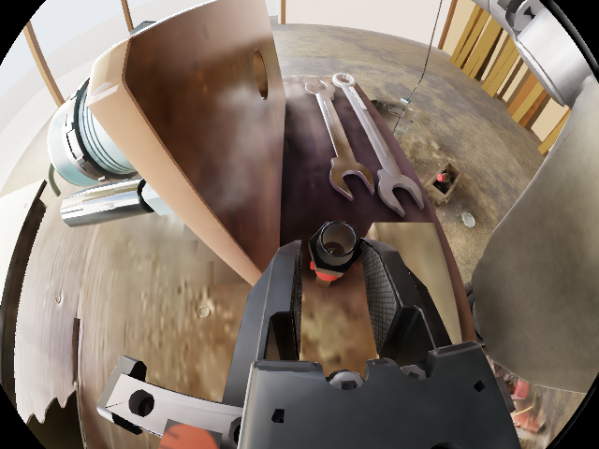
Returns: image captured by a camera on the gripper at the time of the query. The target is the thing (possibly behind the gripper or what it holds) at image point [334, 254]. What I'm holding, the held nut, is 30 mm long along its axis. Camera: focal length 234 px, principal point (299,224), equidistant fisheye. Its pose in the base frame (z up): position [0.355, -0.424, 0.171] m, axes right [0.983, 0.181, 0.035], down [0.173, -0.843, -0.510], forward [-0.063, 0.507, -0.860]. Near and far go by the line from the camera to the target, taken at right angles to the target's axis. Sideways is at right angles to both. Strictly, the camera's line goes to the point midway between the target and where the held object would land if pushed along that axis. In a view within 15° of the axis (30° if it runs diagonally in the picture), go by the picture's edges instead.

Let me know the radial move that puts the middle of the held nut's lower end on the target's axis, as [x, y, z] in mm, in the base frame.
[2.2, 4.8, 0.0]
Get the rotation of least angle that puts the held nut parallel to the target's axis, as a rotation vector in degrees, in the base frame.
[-13, 3, 0]
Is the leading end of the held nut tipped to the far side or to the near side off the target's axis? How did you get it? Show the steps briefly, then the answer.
Leading end at (332,253)
30 mm back along its center line: (338,238)
If it were straight, that would be at (344,223)
The difference has a component of 14.7 px to the near side
At about 2.18 px/mm, that's 14.7 / 2.18 = 6.7 mm
Its rear end leans asin(6.7 / 30) = 13° that way, so its leading end points to the far side
Answer: far side
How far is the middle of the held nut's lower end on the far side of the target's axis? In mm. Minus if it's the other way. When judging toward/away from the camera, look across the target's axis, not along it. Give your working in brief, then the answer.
Leading end at (332,253), target at (334,254)
Gap along the axis ≈ 10.3 mm
Pushed straight on, it lands at (329,261)
Its miss has a component of 8.6 px to the near side
Scale that way ≈ 1.64 px/mm
Offset = 8.6 / 1.64 = 5.2 mm
Answer: -5.2
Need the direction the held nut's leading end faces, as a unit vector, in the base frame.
[0.05, 0.22, -0.97]
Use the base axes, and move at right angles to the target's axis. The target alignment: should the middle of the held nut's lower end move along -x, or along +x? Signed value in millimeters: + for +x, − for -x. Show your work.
Move right ≈ 1.0 mm, along [0.97, -0.24, 0.00]
Move to the far side ≈ 5.2 mm, along [0.24, 0.97, 0.00]
x: 1.0 × 0.97 + 5.2 × 0.24 = 2.2 mm
Answer: 2.2
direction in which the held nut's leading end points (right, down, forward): [0.05, 0.32, 0.95]
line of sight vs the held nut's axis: 12°
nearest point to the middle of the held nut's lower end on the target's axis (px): (337,246)
